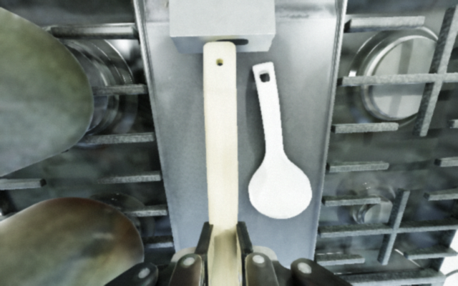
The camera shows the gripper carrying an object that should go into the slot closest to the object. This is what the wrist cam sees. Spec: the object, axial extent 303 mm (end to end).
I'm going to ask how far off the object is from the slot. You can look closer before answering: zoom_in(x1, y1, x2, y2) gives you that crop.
zoom_in(110, 0, 260, 150)
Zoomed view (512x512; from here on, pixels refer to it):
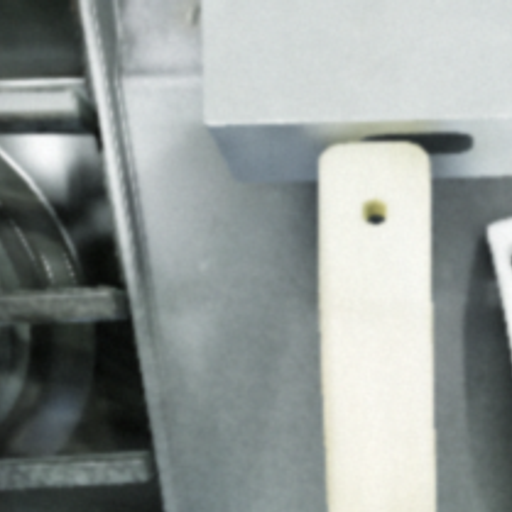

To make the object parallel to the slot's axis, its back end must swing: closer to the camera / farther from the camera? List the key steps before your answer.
If it were straight, the object would be seen about 55° from end-on
It's seen about 50° from end-on
Its back end leans 55 - 50 = 5° closer to the camera, so its leading end points farther from the camera
Final answer: farther

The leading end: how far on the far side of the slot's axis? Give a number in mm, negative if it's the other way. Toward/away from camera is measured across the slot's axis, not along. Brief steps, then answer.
Leading end at (373, 150), slot at (416, 144)
Gap along the axis ≈ 2.0 mm
Pushed straight in, it lands at (373, 142)
Its miss has a component of 3.1 px closer to the camera
Scale that way ≈ 2.89 px/mm
Offset = 3.1 / 2.89 = 1.1 mm
Final answer: -1.1

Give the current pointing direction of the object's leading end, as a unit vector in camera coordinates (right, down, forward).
[-0.04, -0.99, 0.12]

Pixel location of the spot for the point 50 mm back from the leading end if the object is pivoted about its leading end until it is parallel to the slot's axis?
(381, 357)

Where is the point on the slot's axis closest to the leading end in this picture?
(416, 152)
